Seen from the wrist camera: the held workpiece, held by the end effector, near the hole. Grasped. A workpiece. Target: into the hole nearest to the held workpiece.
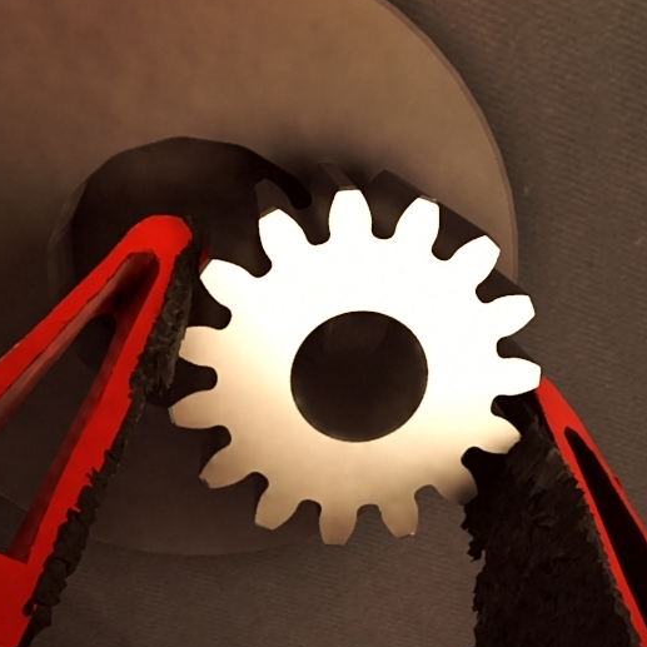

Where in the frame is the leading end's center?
[335, 316]
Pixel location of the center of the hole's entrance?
[196, 283]
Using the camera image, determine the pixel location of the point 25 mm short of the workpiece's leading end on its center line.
[359, 376]
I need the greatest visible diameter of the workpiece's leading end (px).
304 px
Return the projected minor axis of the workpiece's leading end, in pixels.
290 px
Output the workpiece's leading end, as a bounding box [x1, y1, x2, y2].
[181, 162, 483, 455]
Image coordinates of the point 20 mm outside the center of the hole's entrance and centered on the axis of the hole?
[180, 333]
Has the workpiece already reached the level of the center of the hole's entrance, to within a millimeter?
No
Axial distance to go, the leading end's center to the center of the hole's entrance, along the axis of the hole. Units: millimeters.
12.6 mm
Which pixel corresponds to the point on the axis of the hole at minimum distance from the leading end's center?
[186, 313]
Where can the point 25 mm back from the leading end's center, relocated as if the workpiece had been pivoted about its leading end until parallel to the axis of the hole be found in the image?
[345, 396]
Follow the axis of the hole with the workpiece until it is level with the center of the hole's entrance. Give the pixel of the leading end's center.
[331, 286]
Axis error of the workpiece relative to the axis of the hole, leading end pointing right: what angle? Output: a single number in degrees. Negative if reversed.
-3
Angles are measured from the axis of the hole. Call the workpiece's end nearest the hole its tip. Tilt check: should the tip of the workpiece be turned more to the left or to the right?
right
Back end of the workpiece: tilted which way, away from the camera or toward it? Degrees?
Toward the camera, 6°
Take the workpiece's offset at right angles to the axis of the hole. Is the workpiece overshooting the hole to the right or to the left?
right
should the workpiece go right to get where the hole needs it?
no
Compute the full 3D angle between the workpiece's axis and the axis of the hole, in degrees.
7°
